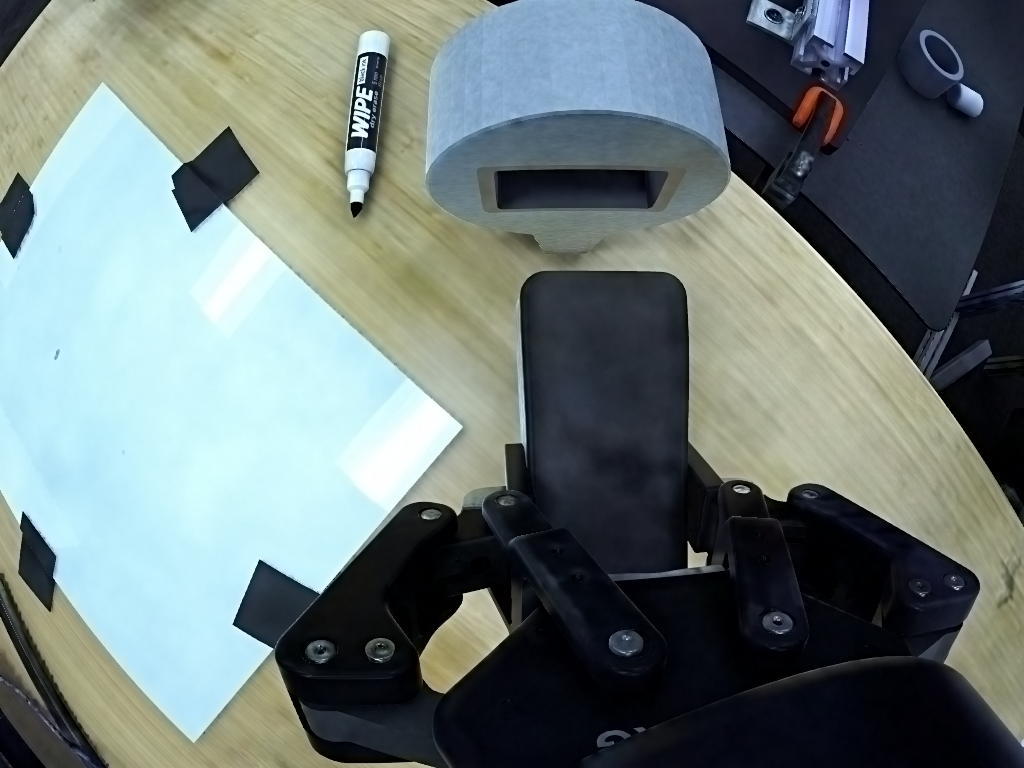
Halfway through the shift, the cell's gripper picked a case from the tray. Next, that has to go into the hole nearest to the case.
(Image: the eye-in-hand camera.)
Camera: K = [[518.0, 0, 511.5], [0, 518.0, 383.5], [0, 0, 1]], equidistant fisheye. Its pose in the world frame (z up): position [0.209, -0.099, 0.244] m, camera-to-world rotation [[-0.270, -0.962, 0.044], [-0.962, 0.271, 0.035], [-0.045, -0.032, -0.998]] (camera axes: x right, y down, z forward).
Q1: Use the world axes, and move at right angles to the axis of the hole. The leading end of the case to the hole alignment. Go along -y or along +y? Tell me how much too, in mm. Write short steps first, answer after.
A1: Move right ≈ -4.6 mm, along [-0.25, -0.96, 0.11]
Move to the far side ≈ 2.7 mm, along [-0.03, -0.11, -0.99]
y: -4.6 × -0.96 + 2.7 × -0.11 = 4.1 mm
So: 4.1 mm +y

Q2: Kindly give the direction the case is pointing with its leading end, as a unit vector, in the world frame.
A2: [0.97, -0.26, -0.03]

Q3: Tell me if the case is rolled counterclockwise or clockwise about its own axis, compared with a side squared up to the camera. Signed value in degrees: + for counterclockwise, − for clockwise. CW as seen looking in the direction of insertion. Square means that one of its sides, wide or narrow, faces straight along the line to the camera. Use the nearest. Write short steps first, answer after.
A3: Across its leading end, its midline runs from (528, 278) to (663, 280)
Square to the camera, that would run from (529, 282) to (665, 277)
So it's rolled about 10° clockwise
So: -10

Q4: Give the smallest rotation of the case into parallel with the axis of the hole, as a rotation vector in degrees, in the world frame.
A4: [0, -2, 0]

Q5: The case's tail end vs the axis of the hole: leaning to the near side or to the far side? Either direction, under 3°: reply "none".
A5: none

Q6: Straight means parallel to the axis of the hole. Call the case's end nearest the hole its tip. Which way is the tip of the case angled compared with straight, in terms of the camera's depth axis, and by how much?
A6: Away from the camera, 2°

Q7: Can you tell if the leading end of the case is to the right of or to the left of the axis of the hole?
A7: Right

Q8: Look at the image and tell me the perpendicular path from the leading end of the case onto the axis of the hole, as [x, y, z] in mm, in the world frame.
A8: [1.1, 4.1, -3.2]

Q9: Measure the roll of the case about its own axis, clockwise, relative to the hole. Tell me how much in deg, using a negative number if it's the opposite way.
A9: 3
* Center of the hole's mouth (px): (579, 190)
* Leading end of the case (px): (597, 278)
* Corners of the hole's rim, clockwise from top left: (490, 171), (673, 171), (651, 208), (498, 209)
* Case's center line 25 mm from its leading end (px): (600, 355)
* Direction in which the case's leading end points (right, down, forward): [-0.01, -1.00, 0.07]
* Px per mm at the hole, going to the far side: 1.1
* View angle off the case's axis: 75°
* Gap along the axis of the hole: 32.7 mm
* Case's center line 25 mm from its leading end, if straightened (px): (600, 355)
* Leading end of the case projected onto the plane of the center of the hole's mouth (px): (592, 186)
